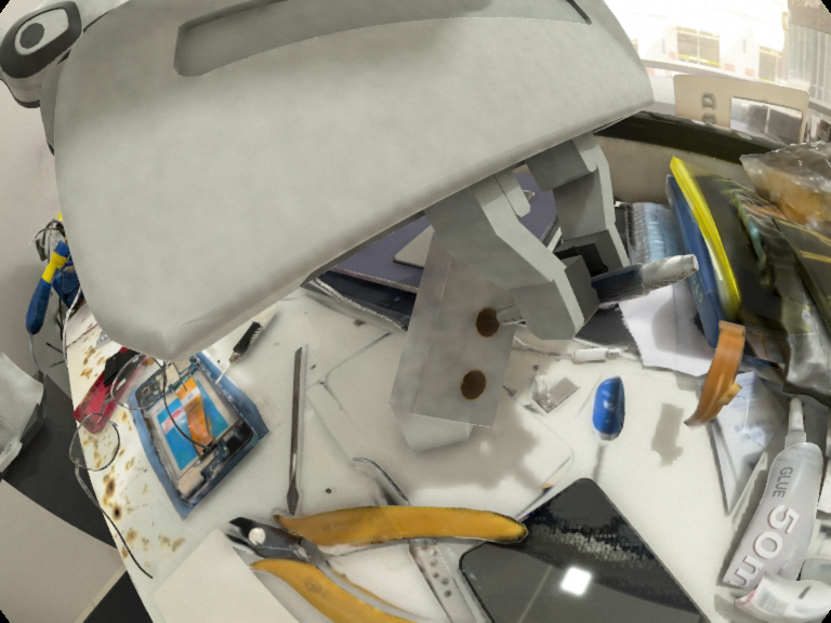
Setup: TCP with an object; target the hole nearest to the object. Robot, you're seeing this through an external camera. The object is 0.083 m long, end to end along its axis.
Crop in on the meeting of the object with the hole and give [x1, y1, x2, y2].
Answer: [450, 260, 560, 370]
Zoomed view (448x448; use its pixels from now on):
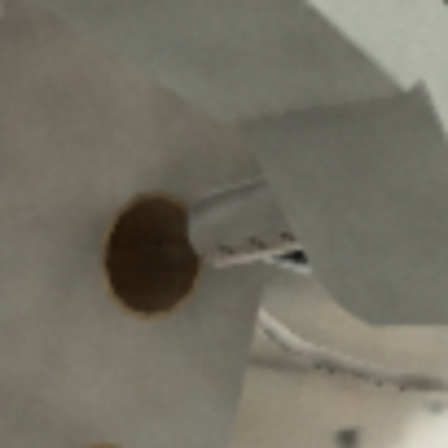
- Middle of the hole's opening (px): (154, 256)
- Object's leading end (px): (212, 230)
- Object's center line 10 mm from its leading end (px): (273, 214)
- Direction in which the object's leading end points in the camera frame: [-0.36, 0.16, 0.92]
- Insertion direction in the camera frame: [-0.43, 0.05, 0.90]
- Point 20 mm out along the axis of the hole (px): (283, 251)
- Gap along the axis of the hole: 9.3 mm
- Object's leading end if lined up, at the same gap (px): (210, 254)
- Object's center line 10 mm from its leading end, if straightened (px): (280, 227)
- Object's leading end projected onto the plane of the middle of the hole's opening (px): (156, 233)
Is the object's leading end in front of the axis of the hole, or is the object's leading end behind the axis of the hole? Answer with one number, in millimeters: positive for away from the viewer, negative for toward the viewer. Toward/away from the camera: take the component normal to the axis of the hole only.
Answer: 0.4
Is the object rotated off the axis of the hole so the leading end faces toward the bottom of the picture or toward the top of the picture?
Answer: Down
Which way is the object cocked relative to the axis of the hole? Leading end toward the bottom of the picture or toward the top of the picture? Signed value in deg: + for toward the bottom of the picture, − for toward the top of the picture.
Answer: 7
